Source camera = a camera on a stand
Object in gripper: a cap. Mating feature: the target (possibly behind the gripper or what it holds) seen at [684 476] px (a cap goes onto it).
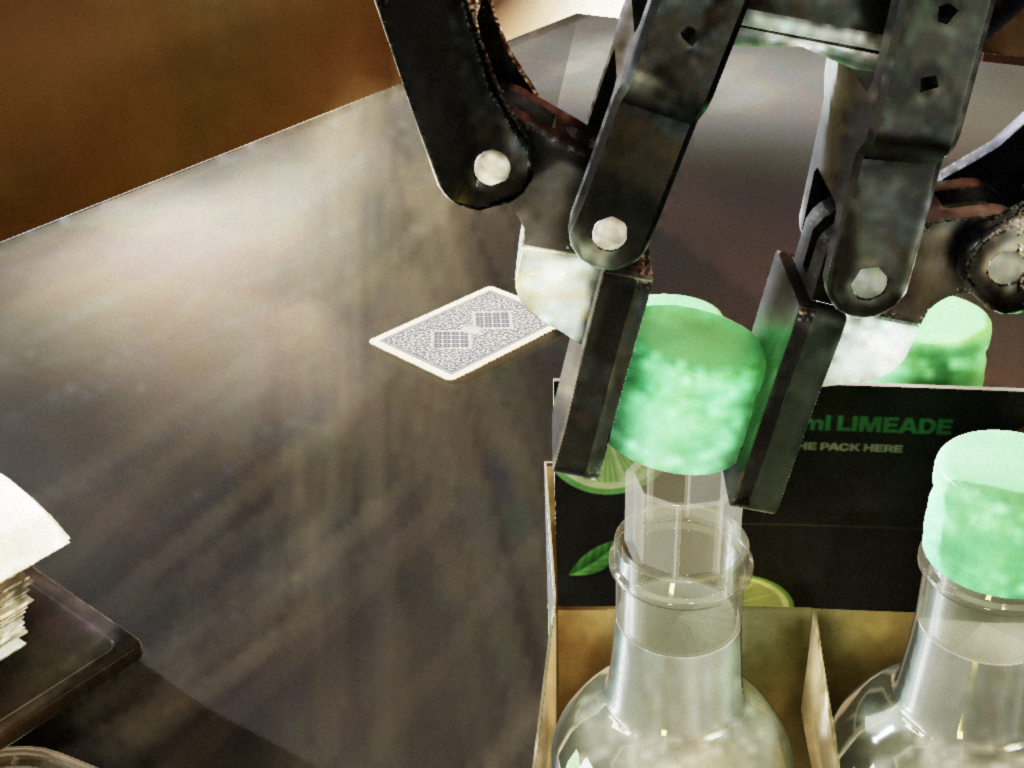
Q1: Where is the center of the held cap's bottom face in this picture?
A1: (667, 433)
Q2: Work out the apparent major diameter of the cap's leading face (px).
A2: 151 px
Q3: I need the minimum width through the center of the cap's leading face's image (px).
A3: 74 px
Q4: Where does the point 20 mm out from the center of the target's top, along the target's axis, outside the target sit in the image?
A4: (689, 375)
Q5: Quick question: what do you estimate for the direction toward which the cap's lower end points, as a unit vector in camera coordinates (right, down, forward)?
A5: [-0.17, 0.86, 0.48]
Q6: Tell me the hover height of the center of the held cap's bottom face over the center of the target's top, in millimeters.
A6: 9.8 mm
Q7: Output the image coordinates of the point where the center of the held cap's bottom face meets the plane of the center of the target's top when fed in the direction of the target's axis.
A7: (665, 481)
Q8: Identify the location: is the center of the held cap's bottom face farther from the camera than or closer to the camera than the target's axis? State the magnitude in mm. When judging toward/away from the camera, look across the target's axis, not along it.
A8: Closer, 1.9 mm
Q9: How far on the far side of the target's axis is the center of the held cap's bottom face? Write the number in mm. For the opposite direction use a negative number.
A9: -1.9
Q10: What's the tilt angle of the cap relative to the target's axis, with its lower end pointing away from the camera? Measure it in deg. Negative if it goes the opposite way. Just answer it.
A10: -2
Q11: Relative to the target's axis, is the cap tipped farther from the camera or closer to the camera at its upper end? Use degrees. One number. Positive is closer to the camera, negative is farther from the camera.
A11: -2
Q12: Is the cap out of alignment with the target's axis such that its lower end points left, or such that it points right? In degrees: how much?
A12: Left, 12 degrees
